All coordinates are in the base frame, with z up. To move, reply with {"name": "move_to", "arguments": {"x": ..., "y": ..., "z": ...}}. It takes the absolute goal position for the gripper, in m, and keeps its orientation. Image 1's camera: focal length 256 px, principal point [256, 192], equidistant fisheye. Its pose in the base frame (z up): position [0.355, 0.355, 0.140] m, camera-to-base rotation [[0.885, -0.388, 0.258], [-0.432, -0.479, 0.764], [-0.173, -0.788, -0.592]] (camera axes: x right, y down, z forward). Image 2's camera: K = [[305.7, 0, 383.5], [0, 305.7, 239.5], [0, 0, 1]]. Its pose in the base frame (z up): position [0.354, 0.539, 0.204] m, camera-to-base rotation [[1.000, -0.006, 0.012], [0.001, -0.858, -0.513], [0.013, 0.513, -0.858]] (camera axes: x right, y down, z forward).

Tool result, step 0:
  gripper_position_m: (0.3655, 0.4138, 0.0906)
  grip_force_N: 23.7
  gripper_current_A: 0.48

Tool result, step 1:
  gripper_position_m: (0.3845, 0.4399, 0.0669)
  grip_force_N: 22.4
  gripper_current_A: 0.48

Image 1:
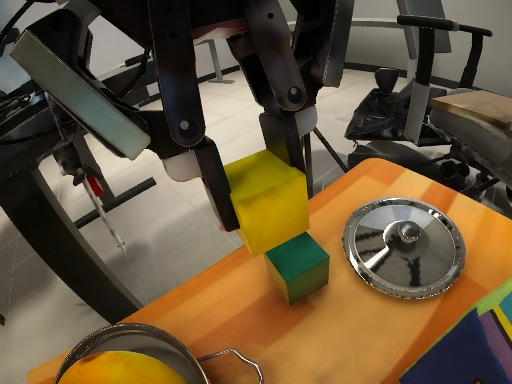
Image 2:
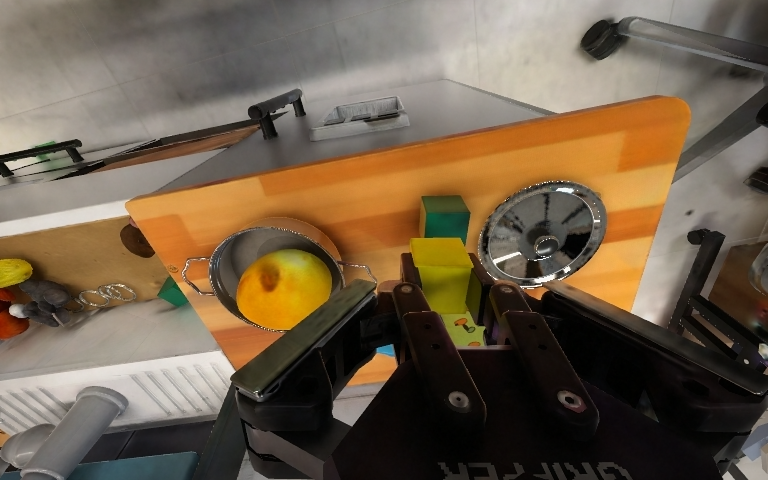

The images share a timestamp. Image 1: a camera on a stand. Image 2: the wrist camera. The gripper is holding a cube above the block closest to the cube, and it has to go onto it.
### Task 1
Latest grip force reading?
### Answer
22.4 N

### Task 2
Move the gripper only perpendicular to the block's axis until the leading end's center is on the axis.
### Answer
{"name": "move_to", "arguments": {"x": 0.3981, "y": 0.4407, "z": 0.0669}}

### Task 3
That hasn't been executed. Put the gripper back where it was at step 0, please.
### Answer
{"name": "move_to", "arguments": {"x": 0.3655, "y": 0.4138, "z": 0.0906}}
